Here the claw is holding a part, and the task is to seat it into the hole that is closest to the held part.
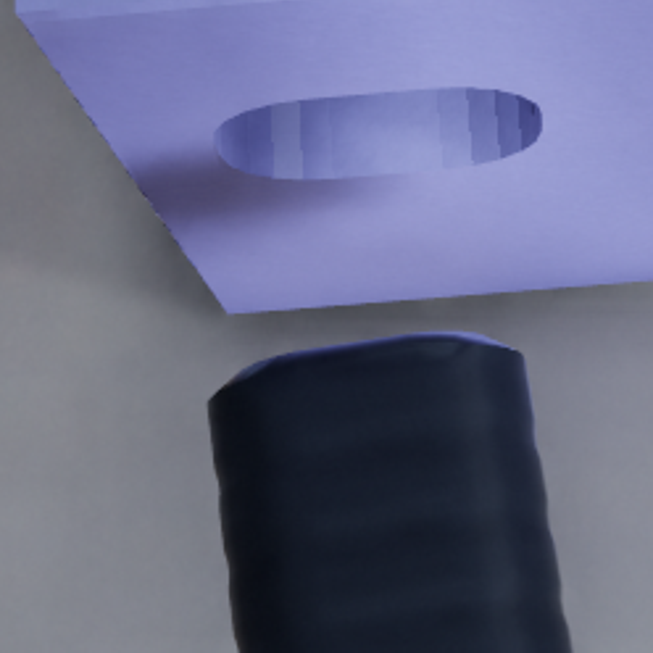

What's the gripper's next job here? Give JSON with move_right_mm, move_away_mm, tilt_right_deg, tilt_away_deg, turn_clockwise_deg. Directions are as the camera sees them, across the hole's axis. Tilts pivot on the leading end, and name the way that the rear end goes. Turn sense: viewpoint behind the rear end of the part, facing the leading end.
{"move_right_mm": 2.8, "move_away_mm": -6.0, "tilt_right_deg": -5, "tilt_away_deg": 4, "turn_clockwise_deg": 0}
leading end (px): (363, 369)
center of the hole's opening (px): (379, 136)
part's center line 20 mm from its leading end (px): (396, 590)
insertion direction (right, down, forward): [-0.06, -0.95, 0.32]
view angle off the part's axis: 75°
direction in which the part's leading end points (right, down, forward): [-0.14, -0.91, 0.38]
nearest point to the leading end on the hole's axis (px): (394, 354)
